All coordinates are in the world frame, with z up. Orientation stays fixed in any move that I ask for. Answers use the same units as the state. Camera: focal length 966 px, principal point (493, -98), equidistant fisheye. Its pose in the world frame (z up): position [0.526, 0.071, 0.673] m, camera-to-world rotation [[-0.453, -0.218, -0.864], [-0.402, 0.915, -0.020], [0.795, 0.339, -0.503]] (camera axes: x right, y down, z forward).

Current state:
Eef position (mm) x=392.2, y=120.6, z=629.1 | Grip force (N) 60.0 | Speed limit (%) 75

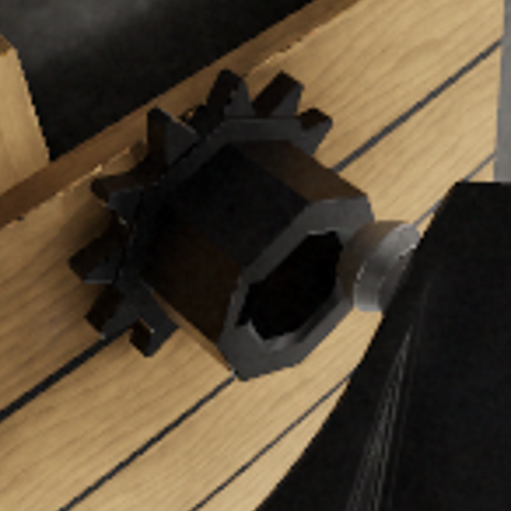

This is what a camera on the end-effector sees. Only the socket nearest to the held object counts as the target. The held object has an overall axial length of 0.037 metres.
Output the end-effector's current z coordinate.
629.1 mm
